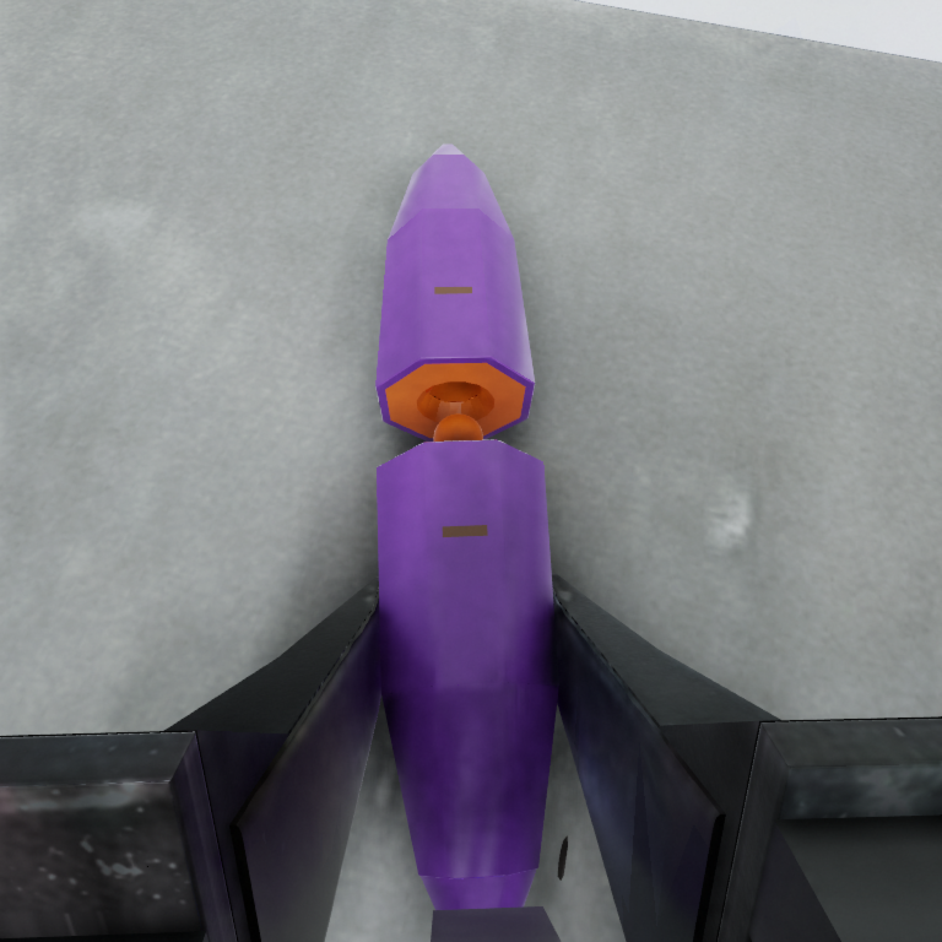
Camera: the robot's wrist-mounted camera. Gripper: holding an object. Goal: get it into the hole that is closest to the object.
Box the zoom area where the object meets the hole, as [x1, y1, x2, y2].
[350, 320, 600, 570]
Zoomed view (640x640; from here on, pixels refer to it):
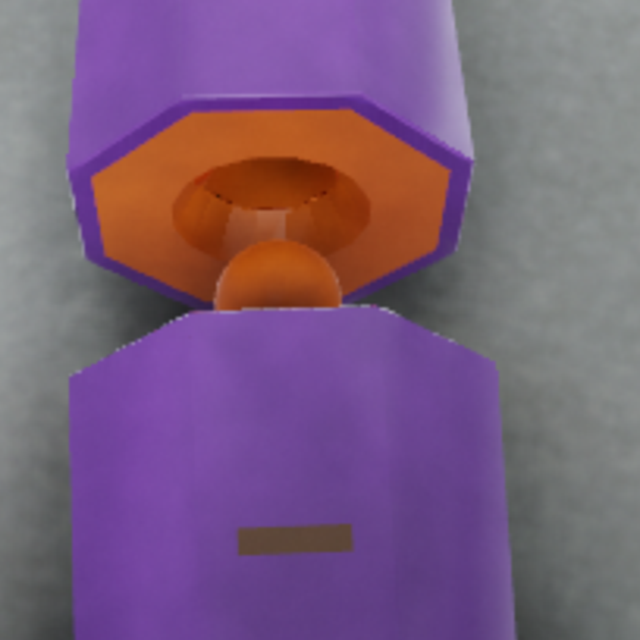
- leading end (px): (276, 248)
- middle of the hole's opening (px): (271, 213)
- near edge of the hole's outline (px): (269, 158)
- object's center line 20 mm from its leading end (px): (285, 459)
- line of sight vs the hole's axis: 57.8°
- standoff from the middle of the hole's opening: 2 mm
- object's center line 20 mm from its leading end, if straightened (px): (283, 458)
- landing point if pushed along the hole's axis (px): (275, 224)
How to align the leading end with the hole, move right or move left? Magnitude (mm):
0 mm
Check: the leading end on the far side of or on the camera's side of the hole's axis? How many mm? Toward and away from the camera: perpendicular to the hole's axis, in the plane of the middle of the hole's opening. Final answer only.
2 mm to the far side
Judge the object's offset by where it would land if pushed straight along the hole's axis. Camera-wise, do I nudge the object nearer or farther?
nearer
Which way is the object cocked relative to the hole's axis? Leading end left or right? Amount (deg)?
0.6° left
